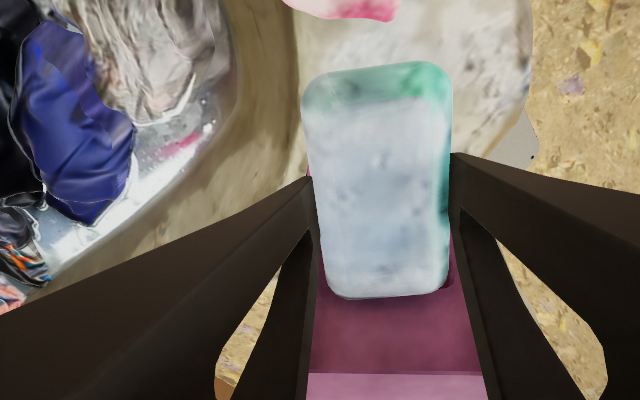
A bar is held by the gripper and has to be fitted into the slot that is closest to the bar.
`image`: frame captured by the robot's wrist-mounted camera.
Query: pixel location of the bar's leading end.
(386, 288)
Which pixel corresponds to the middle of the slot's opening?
(390, 268)
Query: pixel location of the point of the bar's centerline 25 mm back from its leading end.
(381, 213)
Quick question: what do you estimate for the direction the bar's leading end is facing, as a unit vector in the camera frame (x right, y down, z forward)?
[0.13, 0.89, 0.43]
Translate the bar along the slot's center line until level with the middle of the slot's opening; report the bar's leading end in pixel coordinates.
(387, 293)
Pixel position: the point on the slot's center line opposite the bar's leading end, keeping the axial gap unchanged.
(390, 263)
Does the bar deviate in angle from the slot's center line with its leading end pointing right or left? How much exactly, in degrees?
right, 1°
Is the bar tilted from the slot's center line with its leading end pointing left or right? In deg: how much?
right, 1°
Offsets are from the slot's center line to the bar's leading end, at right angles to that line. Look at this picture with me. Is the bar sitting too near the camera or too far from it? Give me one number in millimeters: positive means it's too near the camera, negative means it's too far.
+9.7 mm
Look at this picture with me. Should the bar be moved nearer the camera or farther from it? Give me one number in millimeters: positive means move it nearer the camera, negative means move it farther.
-9.7 mm
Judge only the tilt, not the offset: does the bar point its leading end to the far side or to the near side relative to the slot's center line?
near side
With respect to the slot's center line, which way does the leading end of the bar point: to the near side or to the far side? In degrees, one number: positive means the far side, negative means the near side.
-12
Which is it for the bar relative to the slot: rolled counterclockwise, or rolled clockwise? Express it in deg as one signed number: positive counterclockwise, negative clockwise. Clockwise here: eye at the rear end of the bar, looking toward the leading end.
5
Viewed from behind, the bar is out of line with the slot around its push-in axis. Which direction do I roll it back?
Clockwise
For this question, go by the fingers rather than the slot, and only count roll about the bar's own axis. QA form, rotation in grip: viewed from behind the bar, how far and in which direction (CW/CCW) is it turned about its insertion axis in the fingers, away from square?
5° CCW
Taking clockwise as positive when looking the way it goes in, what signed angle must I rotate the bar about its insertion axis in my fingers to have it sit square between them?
5°
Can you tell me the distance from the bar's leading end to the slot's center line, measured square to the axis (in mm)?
9.8 mm
